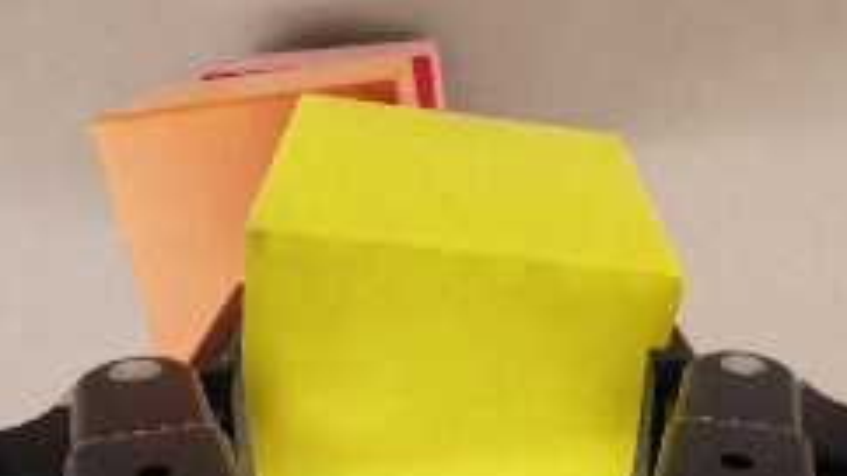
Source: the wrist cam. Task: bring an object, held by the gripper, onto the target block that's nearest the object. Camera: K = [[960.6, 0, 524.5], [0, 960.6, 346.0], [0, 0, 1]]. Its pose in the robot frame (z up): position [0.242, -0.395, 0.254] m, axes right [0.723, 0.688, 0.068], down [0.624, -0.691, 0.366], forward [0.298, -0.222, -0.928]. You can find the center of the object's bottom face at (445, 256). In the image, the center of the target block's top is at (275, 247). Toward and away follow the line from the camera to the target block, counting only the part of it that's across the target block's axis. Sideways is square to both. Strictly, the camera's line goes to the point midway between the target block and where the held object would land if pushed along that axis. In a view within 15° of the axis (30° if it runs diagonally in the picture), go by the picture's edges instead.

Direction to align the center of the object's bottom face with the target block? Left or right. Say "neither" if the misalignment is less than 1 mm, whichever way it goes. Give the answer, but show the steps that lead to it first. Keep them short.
Leading end at (445, 256), target block at (275, 247)
Gap along the axis ≈ 6.2 mm
Pushed straight on, it lands at (446, 246)
Its miss has a component of 161.3 px right
Scale that way ≈ 6.03 px/mm
Offset = 161.3 / 6.03 = 26.7 mm
Answer: left
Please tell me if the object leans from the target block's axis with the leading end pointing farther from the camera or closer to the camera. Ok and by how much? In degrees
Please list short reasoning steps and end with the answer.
If it were straight, the object would be seen about 16° from end-on
It's seen about 26° from end-on
Its tail end leans 26 - 16 = 10° farther from the camera, so its leading end points closer to the camera
Answer: 10 degrees closer
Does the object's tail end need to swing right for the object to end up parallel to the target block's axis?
no
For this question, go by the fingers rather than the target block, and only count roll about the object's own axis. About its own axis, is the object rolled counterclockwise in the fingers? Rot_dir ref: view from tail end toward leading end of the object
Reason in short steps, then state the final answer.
Across its leading end, its midline runs from (294, 240) to (590, 272)
Square in the fingers, that would run from (295, 256) to (592, 257)
So it's rolled about 7° clockwise
Answer: no
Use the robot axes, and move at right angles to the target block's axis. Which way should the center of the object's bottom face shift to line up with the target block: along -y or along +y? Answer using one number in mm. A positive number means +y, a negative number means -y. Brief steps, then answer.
Move right ≈ -26.8 mm, along [0.92, 0.38, 0.00]
Move farther from the camera ≈ 9.9 mm, along [0.38, -0.92, 0.00]
y: -26.8 × 0.38 + 9.9 × -0.92 = -19.3 mm
Answer: -19.3
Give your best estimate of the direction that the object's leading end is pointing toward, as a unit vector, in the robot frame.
[-0.12, 0.12, -0.99]
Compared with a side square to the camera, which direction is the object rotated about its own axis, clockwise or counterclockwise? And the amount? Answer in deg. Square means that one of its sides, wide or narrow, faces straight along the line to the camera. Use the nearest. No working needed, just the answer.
7 degrees clockwise
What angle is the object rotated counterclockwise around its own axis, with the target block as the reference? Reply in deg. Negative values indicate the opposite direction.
-15
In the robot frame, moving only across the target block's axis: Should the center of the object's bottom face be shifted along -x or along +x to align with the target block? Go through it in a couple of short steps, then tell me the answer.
Move right ≈ -26.8 mm, along [0.92, 0.38, 0.00]
Move farther from the camera ≈ 9.9 mm, along [0.38, -0.92, 0.00]
x: -26.8 × 0.92 + 9.9 × 0.38 = -20.9 mm
Answer: -x
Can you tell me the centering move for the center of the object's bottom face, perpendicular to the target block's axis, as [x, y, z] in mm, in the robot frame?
[-20.9, -19.4, 0.0]
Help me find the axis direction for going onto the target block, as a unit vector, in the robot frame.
[0.00, 0.00, -1.00]
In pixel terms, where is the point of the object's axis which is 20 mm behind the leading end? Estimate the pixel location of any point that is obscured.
(446, 316)
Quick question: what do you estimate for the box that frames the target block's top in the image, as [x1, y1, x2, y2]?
[84, 76, 445, 401]
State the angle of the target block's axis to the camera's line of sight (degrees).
19
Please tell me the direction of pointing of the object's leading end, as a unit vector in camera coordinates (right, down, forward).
[-0.07, -0.52, 0.85]
